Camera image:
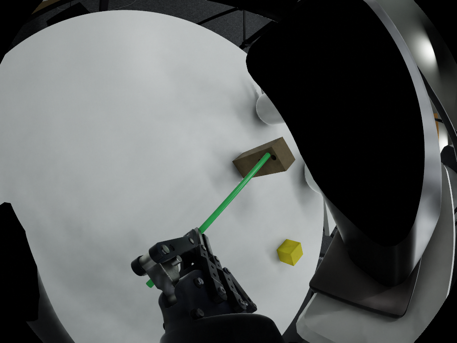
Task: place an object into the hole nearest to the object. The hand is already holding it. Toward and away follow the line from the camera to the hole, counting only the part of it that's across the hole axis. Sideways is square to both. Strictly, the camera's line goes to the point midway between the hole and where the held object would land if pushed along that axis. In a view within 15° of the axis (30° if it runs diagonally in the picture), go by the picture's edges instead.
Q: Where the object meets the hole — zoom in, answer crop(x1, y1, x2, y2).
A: crop(220, 100, 320, 200)
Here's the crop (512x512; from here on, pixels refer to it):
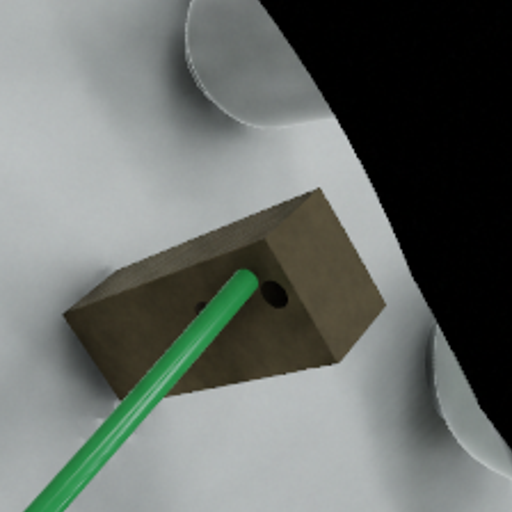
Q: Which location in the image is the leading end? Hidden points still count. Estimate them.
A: [247, 279]
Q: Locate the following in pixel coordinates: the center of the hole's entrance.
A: [274, 294]
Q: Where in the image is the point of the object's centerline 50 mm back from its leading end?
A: [154, 387]
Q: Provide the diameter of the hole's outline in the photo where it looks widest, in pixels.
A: 32 px
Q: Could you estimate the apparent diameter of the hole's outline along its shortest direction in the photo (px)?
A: 22 px
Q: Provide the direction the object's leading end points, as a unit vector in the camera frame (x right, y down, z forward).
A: [0.63, -0.64, 0.44]
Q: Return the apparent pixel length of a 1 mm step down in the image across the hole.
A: 3.3
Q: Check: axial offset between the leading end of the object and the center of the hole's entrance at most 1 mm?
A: no
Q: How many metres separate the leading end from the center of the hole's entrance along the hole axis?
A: 0.003 m
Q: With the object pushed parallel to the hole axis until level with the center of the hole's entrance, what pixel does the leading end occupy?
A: [253, 273]
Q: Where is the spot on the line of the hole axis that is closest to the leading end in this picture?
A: [268, 300]
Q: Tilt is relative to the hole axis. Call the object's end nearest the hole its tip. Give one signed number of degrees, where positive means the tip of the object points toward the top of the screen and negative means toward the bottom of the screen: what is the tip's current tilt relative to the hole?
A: 4
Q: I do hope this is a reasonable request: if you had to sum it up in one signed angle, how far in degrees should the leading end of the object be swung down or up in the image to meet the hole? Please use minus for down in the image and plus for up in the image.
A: -4°
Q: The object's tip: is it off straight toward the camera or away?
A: Toward, by 3°.
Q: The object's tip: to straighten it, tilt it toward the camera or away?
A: Away, by 3°.
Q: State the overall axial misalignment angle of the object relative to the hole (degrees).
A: 5 deg
